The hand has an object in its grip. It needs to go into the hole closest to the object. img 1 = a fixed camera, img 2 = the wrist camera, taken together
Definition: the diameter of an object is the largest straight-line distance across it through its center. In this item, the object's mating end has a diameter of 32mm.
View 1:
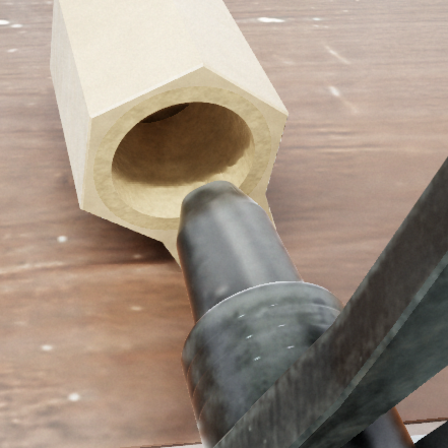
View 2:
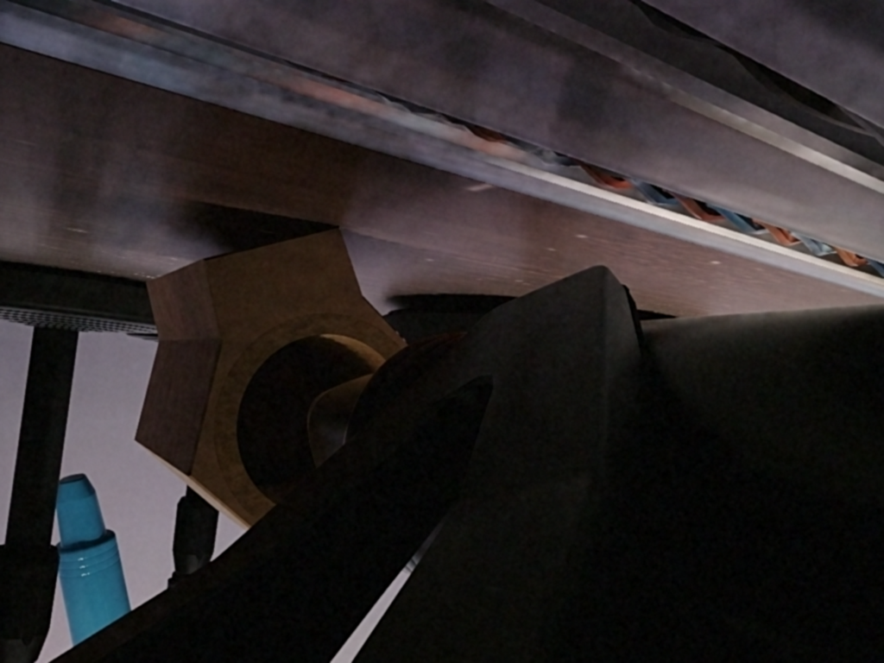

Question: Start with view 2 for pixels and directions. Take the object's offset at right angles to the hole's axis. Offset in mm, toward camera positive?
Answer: 2.5 mm

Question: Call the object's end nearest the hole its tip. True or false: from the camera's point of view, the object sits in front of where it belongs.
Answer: True

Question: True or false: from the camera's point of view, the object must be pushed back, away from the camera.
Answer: True
